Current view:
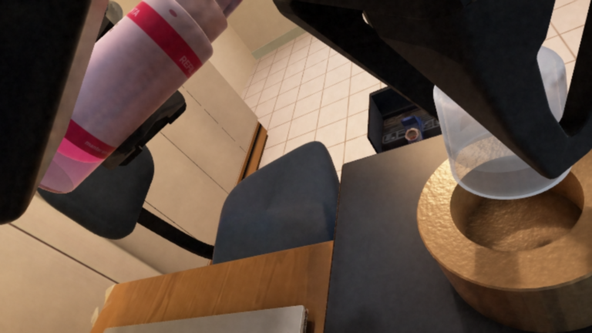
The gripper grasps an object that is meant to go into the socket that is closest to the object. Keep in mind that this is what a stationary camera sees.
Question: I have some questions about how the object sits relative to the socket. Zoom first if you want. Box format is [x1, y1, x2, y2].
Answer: [352, 80, 592, 320]
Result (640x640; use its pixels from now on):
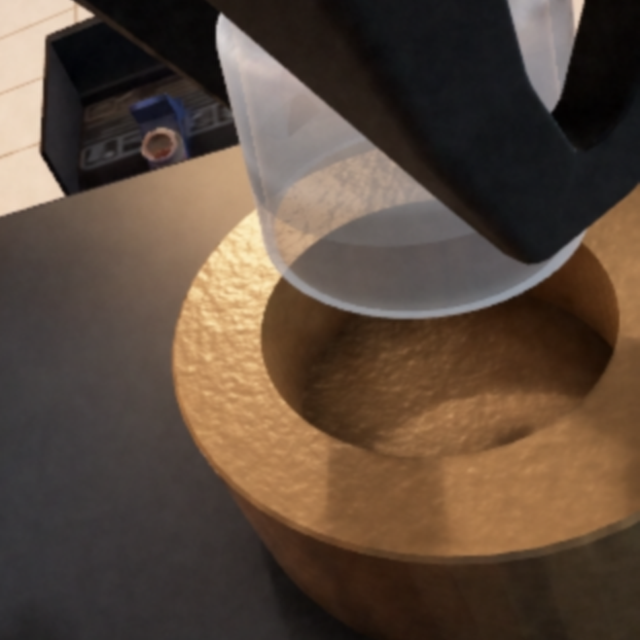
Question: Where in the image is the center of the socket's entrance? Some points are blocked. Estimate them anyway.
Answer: x=421, y=318
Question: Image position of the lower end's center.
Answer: x=413, y=213
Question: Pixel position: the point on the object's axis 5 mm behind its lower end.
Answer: x=408, y=184
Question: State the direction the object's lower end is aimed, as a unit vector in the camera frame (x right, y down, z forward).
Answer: [0.44, 0.70, 0.56]
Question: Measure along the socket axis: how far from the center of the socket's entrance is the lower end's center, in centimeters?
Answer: 1.00 cm
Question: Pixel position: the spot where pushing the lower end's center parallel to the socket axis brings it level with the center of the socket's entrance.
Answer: x=430, y=261
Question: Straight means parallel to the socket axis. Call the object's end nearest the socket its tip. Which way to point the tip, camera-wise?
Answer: Away from the camera.
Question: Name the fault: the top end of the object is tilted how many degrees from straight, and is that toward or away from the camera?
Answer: 4 degrees away from the camera
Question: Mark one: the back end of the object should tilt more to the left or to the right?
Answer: left
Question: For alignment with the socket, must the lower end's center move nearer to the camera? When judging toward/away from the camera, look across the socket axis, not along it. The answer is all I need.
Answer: Yes
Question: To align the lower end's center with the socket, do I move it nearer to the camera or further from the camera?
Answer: Nearer
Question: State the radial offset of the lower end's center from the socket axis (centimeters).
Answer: 0.90 cm
